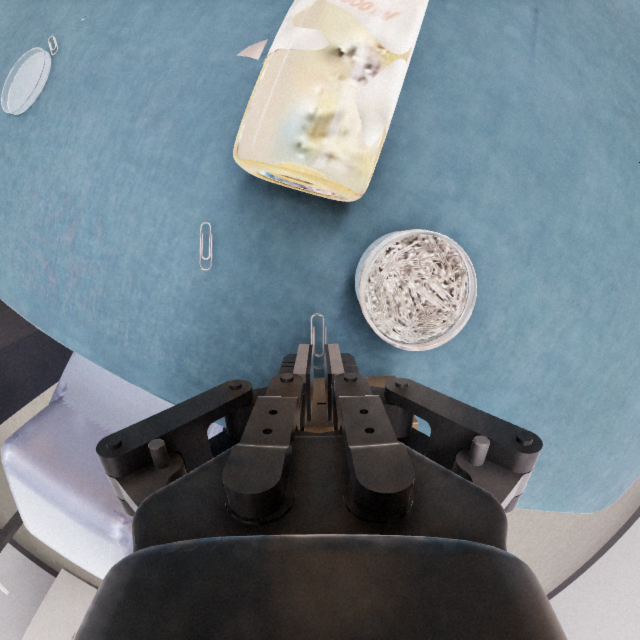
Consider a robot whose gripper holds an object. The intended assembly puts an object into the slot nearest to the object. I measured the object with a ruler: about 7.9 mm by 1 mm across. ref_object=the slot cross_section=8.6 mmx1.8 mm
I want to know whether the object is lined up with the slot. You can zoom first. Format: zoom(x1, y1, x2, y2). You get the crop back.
zoom(220, 270, 370, 420)
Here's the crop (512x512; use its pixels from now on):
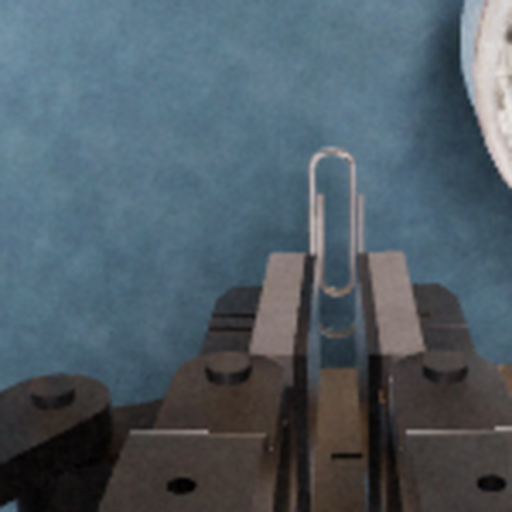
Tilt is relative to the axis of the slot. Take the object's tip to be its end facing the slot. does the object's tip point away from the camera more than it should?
no
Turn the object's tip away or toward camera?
away
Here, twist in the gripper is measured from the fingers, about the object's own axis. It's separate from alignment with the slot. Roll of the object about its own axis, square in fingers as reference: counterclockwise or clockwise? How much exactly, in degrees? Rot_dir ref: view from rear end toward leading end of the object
Can't tell exactly from this view: probably between 3° clockwise and 27° counterclockwise. A closer look or another angle would help.
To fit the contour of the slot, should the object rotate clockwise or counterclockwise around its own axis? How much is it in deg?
Hard to tell from this view: probably between 25° clockwise and 6° counterclockwise. A closer look or another angle would help.
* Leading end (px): (337, 337)
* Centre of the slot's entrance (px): (356, 455)
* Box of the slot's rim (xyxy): [328, 452, 383, 459]
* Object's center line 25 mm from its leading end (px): (335, 172)
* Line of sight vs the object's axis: 70°
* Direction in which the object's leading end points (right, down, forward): [0.01, 0.98, 0.20]
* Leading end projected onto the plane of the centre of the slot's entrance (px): (339, 454)
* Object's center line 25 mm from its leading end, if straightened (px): (334, 175)
